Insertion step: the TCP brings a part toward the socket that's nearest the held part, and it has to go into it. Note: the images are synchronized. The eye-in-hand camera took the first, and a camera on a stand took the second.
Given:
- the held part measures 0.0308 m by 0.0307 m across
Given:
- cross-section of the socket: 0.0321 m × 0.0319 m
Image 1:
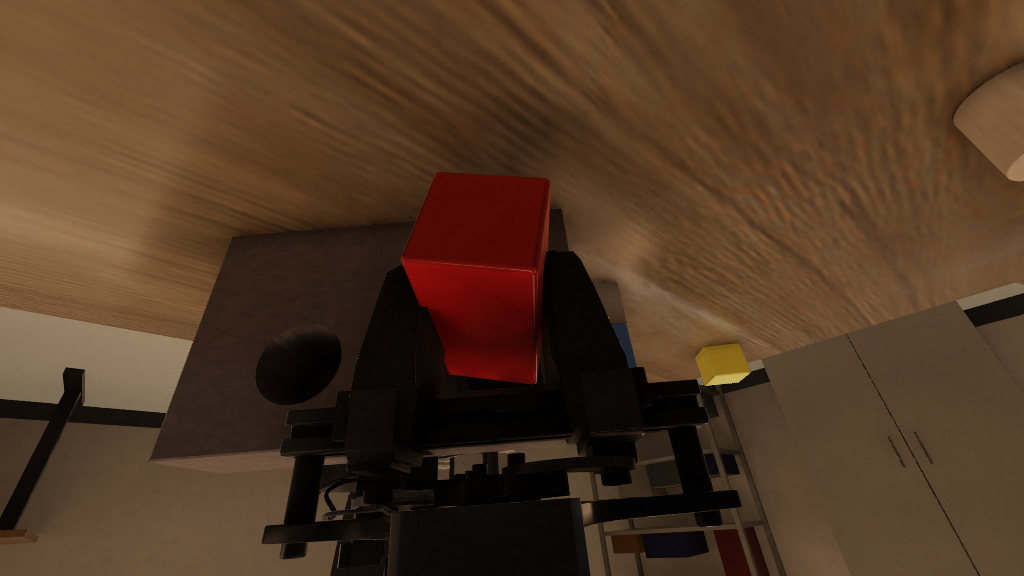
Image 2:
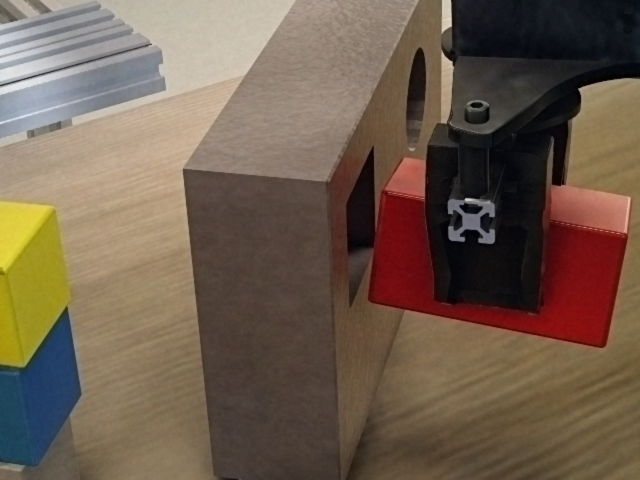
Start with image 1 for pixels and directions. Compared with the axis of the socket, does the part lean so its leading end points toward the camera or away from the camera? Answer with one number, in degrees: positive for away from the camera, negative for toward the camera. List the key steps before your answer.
If it were straight, the part would be seen about 24° from end-on
It's seen about 29° from end-on
Its rear end leans 29 - 24 = 5° away from the camera, so its leading end points toward the camera
Answer: -5
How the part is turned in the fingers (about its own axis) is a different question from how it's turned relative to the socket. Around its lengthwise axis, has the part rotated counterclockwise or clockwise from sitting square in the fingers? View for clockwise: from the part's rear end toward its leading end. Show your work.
Across its leading end, its midline runs from (457, 336) to (541, 345)
Square in the fingers, that would run from (456, 343) to (541, 337)
So it's rolled about 12° clockwise
Answer: Clockwise
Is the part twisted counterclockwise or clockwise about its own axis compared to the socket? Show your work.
Across its leading end, its midline runs from (457, 336) to (541, 345)
Matched to the socket, that would run from (456, 343) to (541, 337)
So it's rolled about 12° clockwise
Answer: Clockwise
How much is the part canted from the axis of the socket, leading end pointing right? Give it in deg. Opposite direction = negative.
-1
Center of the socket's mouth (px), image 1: (499, 345)
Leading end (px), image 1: (498, 340)
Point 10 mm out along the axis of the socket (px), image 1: (497, 334)
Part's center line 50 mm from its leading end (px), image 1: (484, 246)
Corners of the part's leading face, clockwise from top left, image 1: (466, 301), (545, 309), (536, 386), (447, 375)
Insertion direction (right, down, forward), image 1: [0.05, 0.51, 0.86]
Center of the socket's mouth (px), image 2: (361, 226)
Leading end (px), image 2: (383, 227)
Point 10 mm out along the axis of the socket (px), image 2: (399, 229)
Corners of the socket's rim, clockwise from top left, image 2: (373, 143), (375, 246), (349, 310), (346, 204)
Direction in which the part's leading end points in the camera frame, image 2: [-0.97, -0.18, 0.18]
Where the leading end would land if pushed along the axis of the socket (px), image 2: (361, 225)
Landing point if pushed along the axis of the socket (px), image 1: (500, 347)
